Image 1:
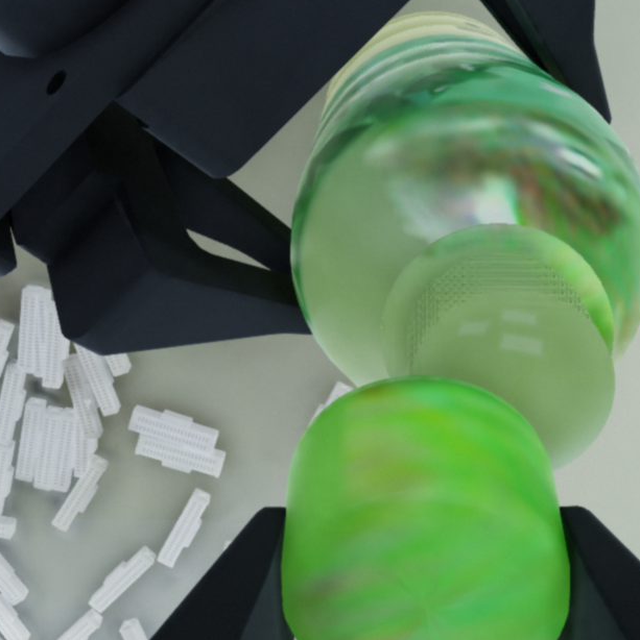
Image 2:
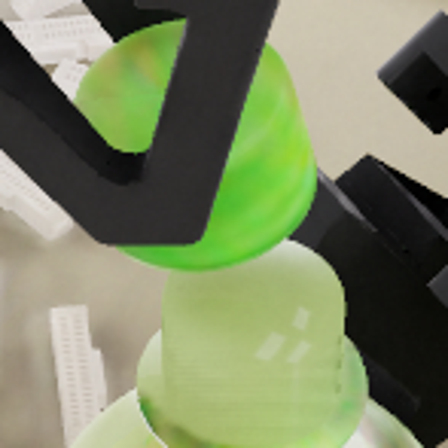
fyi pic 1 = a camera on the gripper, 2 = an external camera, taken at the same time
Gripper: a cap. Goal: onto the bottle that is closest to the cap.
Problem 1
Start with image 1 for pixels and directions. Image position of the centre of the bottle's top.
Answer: x=512, y=388
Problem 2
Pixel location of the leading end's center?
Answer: x=419, y=481
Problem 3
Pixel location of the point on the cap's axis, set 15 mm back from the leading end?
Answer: x=423, y=576
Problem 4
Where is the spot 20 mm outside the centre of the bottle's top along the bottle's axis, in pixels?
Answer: x=534, y=467
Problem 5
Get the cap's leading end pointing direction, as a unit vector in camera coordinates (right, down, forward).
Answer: [0.05, -0.46, 0.88]
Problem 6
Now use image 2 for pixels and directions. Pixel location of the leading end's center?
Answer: x=206, y=193
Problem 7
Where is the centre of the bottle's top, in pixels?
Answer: x=253, y=300
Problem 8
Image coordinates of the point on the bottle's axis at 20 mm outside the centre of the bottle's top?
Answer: x=258, y=197
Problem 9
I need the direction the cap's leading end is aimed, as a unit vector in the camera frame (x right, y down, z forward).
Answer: [0.16, 0.69, 0.70]
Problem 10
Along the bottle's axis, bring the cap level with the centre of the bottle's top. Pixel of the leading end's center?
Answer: x=205, y=230
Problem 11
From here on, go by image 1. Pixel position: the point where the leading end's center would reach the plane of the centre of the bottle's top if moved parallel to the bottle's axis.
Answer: x=417, y=453
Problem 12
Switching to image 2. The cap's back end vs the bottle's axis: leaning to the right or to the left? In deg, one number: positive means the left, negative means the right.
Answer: 11
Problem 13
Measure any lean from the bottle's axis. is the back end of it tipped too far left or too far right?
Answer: left
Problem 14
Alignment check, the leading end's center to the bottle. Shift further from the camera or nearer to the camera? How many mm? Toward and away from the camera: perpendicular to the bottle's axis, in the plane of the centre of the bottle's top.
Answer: nearer, 12 mm
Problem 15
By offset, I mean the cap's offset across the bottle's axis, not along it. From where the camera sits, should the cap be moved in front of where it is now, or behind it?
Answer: in front
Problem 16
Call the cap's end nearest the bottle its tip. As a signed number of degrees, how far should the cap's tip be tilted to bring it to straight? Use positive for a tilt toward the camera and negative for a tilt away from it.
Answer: -2°
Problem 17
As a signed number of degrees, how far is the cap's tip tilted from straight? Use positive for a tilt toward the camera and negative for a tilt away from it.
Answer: +2°
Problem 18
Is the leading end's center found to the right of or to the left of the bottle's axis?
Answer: left
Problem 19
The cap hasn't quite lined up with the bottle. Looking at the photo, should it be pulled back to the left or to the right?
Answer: It should be pulled back to the right.
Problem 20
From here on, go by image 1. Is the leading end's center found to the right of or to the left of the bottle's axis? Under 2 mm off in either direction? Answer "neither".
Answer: left
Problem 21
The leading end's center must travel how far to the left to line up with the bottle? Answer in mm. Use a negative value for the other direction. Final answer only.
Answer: -12
